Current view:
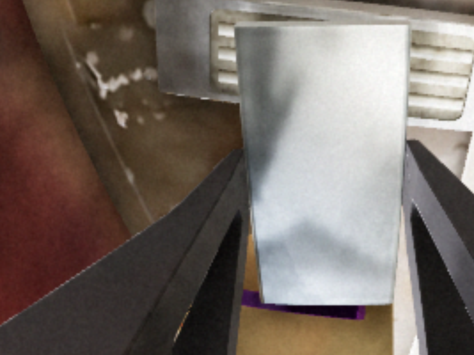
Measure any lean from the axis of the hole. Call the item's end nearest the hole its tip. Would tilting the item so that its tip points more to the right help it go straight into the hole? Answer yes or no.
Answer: no

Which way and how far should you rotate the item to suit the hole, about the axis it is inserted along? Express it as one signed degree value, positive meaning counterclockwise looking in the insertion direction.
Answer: -4.5°

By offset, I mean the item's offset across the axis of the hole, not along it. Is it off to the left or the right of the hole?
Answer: right

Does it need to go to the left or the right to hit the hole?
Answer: left

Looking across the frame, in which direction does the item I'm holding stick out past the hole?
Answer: To the right.

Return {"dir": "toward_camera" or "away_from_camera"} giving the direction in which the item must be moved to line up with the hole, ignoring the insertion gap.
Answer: {"dir": "away_from_camera"}

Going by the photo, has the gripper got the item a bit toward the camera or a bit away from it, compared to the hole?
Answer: A bit toward the camera, 3 mm.

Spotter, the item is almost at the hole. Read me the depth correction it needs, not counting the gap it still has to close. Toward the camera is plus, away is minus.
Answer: -3 mm
